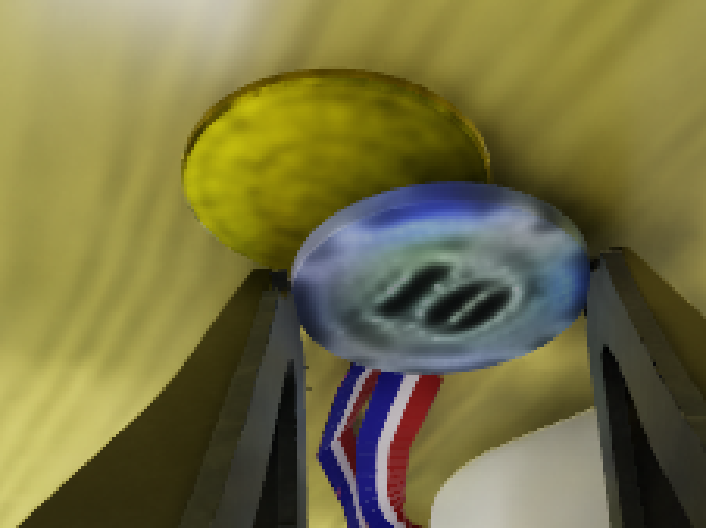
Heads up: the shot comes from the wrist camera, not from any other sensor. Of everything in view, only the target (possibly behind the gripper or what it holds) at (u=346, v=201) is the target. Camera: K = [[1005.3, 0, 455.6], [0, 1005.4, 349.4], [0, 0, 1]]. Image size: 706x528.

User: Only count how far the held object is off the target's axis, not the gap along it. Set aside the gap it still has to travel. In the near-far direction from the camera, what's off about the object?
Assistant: It's too far from the camera.
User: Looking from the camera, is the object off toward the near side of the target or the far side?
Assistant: Far side
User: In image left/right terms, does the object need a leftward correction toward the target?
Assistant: Yes
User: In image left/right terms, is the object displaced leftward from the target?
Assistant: No
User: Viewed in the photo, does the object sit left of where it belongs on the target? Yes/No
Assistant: No
